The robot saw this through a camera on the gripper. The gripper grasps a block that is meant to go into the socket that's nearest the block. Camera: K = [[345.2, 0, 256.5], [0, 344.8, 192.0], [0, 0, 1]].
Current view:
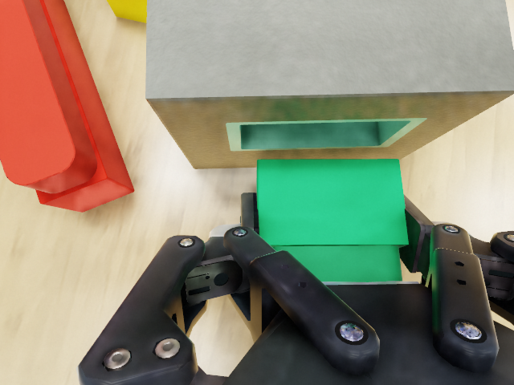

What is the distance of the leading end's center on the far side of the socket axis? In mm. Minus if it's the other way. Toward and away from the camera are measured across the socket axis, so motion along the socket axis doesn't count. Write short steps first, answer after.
Leading end at [321, 170], socket at [317, 136]
Gap along the axis ≈ 9.1 mm
Pushed straight in, it lands at [320, 152]
Its miss has a component of 16.1 px to the far side
Scale that way ≈ 0.62 px/mm
Offset = 16.1 / 0.62 = 26.0 mm
Final answer: 26.0

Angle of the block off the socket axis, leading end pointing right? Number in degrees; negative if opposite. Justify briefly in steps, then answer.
Leading end at [321, 170]
50 mm back along its center line: [328, 277]
If it were straight, that would be at [328, 276]
The difference has a component of 0.4 px left
At about 2.25 px/mm, that's 0.4 / 2.25 = 0.2 mm
Its rear end leans asin(0.2 / 50) = 0° that way
Final answer: 0

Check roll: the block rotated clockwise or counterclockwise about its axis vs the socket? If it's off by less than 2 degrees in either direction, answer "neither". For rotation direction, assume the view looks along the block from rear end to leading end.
neither

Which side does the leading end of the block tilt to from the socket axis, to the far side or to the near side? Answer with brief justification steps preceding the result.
If it were straight, the block would be seen about 78° from end-on
It's seen about 71° from end-on
Its rear end leans 78 - 71 = 7° to the near side, so its leading end points to the far side
Final answer: Far side

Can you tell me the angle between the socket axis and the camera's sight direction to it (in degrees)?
72

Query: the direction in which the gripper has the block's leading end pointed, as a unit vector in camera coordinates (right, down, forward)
[-0.01, -0.96, 0.28]

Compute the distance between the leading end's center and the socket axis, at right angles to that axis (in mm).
26.0
